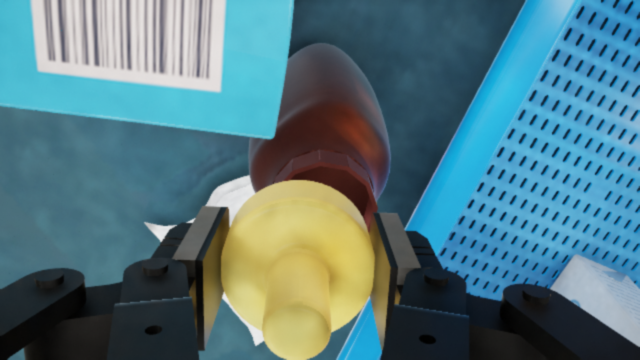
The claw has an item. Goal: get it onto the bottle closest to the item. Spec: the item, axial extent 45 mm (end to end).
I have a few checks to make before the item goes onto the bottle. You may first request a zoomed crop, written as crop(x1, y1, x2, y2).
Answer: crop(170, 20, 510, 360)
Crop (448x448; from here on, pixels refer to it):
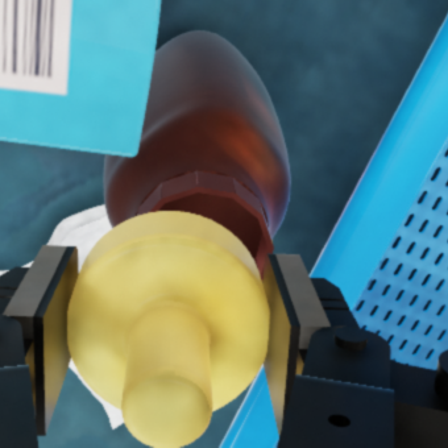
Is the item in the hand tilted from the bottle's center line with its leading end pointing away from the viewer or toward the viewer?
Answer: Away
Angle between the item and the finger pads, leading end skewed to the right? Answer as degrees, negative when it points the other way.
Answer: -0.9
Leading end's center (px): (169, 299)
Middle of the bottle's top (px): (202, 252)
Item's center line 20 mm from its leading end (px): (168, 342)
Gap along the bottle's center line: 21.8 mm
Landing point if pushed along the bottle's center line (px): (169, 253)
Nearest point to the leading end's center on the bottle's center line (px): (206, 298)
